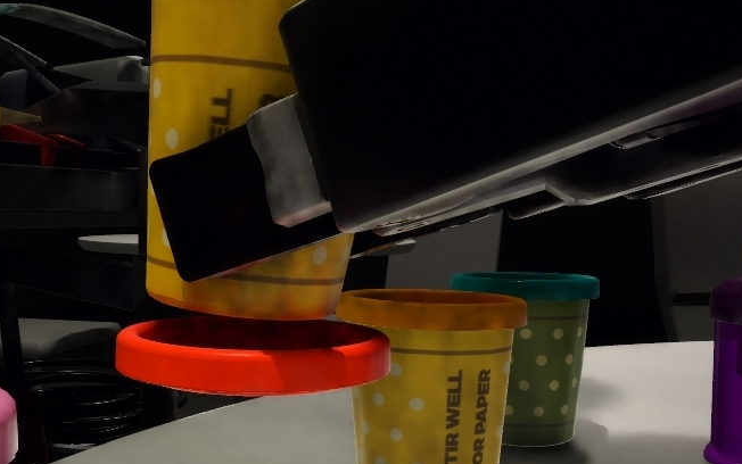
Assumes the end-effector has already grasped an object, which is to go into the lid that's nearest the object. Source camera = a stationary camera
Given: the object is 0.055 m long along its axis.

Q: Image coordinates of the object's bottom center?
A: (241, 304)
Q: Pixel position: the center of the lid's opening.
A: (255, 332)
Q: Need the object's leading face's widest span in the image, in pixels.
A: 191
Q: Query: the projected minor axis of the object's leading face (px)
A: 28
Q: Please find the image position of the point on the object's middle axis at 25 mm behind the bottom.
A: (256, 177)
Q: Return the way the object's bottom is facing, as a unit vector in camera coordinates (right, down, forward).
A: [-0.13, 0.99, 0.10]
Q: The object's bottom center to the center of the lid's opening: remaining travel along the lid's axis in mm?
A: 4.5 mm
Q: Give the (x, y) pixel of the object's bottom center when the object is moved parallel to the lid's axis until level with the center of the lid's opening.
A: (241, 328)
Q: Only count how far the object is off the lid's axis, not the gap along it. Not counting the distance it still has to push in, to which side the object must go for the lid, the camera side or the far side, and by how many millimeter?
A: To the camera side, 6.4 mm.
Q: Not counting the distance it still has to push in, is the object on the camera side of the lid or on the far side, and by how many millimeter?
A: On the far side, 6.4 mm.
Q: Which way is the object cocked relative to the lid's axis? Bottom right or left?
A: left
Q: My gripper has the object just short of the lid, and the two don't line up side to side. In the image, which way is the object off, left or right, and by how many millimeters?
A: Left, 2.7 mm
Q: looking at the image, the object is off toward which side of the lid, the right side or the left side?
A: the left side
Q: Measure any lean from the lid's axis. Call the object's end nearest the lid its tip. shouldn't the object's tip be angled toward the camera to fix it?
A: yes
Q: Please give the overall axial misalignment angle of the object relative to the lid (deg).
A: 7
